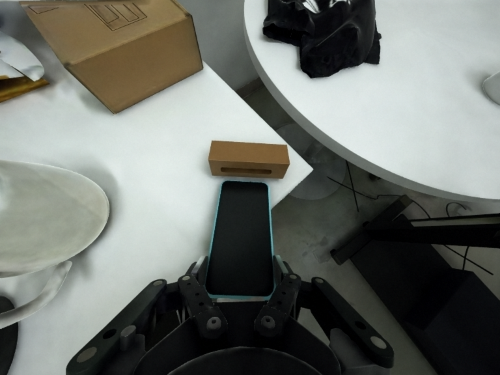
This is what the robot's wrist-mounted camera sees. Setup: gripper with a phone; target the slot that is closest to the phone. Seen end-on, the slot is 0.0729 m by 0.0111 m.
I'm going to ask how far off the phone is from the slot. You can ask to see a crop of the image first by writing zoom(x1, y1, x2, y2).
zoom(170, 130, 350, 310)
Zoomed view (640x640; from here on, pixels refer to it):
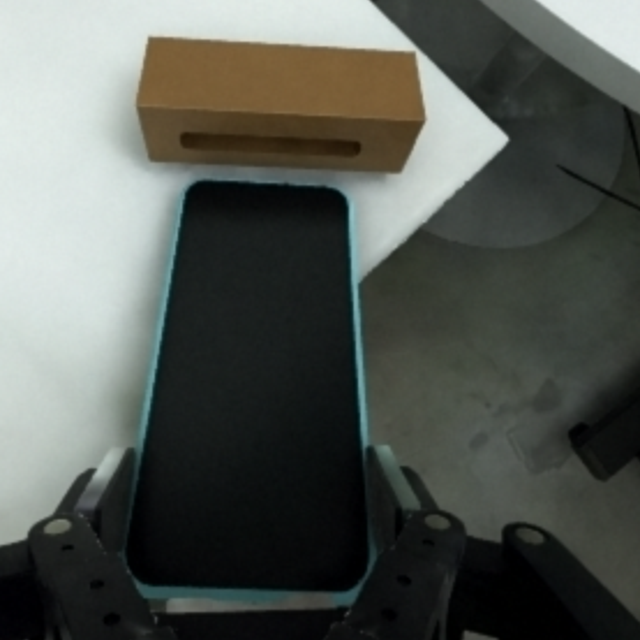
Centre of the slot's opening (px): [271, 145]
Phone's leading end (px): [267, 184]
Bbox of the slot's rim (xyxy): [179, 132, 359, 156]
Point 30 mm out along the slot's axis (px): [269, 209]
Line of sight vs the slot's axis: 53 degrees
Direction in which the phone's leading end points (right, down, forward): [0.02, -0.81, 0.59]
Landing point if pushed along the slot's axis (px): [267, 170]
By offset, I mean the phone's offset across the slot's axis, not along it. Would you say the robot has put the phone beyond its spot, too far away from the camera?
Yes
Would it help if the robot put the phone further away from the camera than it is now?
No
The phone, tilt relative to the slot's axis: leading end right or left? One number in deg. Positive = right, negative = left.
+1
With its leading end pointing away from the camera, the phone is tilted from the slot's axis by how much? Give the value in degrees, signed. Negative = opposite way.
+5
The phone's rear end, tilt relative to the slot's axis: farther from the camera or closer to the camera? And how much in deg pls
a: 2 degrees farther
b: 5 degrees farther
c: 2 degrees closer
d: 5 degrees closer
d
